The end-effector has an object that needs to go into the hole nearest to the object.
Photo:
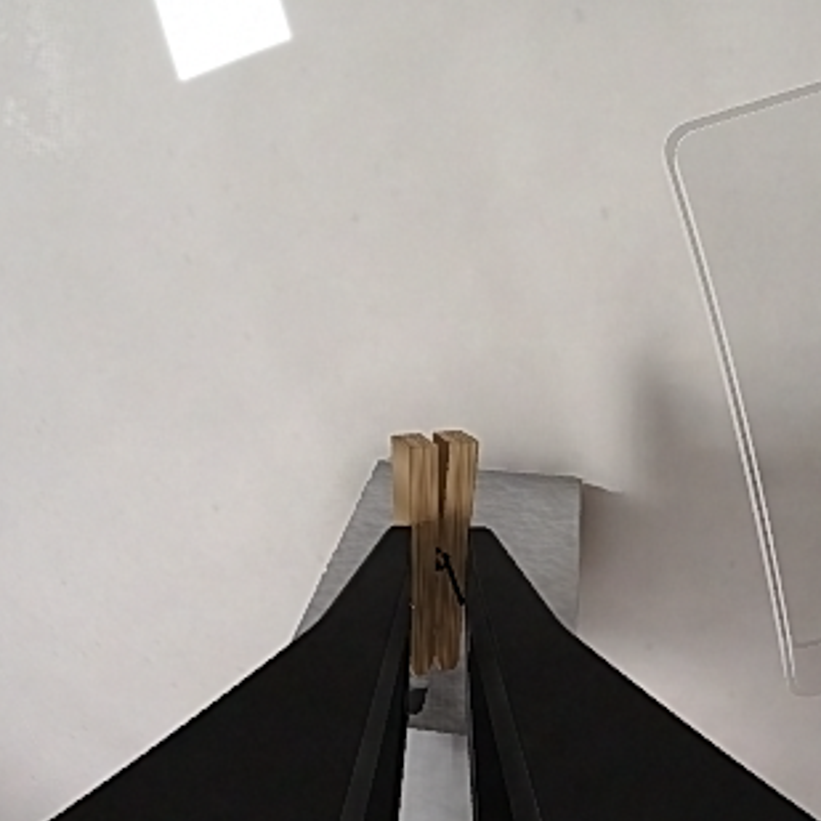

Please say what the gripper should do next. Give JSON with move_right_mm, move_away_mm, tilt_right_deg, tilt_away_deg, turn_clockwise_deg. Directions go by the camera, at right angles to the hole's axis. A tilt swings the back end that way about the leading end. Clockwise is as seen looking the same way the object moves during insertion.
{"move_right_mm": -5.1, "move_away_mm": -0.1, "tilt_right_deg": -2, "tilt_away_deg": -11, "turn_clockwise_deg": 32}
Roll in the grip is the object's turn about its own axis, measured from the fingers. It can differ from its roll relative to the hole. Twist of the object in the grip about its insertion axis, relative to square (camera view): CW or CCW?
CCW
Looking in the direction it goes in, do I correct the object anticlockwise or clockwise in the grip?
clockwise
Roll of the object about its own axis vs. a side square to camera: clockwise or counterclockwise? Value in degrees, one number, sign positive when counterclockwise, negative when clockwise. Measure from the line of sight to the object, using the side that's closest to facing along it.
24
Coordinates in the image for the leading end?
[427, 663]
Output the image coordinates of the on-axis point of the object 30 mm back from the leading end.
[434, 482]
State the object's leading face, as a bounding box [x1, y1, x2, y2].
[395, 649, 459, 678]
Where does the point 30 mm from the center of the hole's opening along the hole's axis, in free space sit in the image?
[392, 541]
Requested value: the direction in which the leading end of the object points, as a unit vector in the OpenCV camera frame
[-0.04, 0.99, 0.11]
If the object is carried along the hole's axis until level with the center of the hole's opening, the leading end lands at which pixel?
[426, 693]
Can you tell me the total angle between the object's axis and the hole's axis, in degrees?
12°
